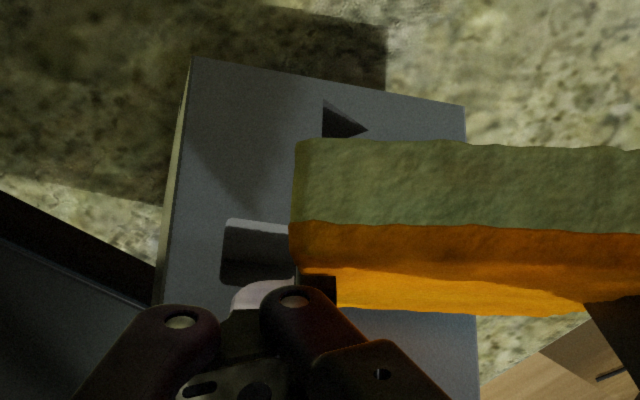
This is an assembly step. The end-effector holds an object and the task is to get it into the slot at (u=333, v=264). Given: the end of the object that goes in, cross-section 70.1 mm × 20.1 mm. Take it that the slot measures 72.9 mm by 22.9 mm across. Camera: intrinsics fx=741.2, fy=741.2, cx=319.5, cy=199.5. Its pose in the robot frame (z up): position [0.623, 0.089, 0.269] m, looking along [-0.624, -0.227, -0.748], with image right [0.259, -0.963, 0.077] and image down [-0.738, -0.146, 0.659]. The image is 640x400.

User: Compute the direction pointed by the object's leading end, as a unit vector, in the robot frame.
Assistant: [-0.76, -0.29, -0.59]
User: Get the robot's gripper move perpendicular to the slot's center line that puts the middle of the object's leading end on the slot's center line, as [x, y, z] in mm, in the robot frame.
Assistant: [3.6, 25.8, -7.9]
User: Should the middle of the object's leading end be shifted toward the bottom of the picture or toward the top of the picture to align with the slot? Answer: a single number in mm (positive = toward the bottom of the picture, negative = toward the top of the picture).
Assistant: -10
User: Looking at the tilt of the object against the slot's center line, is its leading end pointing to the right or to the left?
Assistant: right
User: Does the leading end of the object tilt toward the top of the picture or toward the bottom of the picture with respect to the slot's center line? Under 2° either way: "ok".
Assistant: up
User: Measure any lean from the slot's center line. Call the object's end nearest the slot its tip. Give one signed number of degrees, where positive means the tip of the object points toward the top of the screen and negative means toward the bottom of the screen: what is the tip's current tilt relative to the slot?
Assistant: 12
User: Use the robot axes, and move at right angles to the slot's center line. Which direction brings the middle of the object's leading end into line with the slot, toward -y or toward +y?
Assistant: +y
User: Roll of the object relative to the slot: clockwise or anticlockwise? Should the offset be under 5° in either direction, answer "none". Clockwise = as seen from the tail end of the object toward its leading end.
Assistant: none
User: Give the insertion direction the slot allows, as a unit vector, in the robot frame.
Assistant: [-0.91, 0.00, -0.42]
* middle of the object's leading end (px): (433,281)
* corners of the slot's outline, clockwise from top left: (225,216), (437,246), (439,311), (218,285)
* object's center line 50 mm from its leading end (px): (457,259)
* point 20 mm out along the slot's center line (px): (352,243)
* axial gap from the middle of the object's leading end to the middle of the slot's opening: 20 mm
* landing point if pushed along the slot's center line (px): (408,299)
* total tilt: 21°
